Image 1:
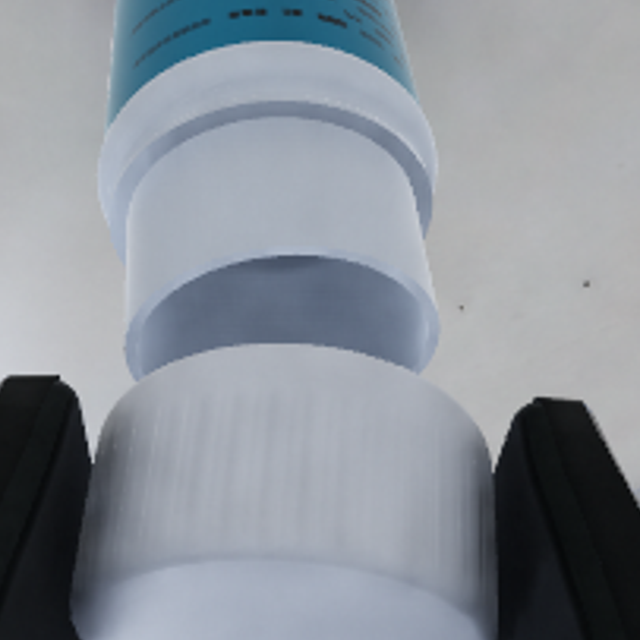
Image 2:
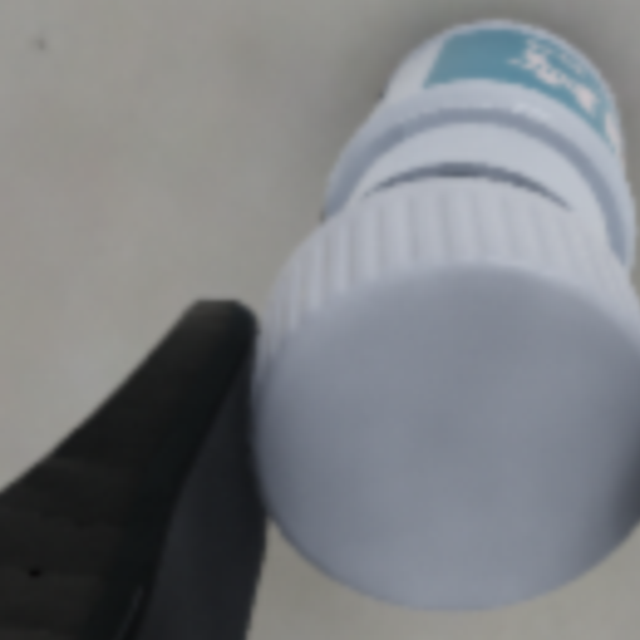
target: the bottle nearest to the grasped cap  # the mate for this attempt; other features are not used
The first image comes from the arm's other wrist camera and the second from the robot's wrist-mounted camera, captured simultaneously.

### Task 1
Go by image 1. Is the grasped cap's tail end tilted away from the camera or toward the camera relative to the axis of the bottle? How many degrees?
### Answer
toward, 5°

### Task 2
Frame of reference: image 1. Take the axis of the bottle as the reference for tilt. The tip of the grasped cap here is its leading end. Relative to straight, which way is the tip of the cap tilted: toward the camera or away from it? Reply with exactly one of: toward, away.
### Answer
away

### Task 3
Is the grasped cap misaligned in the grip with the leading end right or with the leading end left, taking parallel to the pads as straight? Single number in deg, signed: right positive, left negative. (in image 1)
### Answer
2
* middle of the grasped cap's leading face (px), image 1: (294, 467)
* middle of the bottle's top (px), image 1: (283, 349)
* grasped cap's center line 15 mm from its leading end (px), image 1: (283, 618)
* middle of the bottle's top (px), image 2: (462, 305)
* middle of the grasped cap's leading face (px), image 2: (450, 351)
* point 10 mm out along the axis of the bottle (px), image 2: (453, 343)
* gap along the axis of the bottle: 12.8 mm
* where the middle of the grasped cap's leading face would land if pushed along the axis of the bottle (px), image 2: (461, 302)
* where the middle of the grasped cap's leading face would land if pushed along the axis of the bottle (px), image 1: (283, 351)
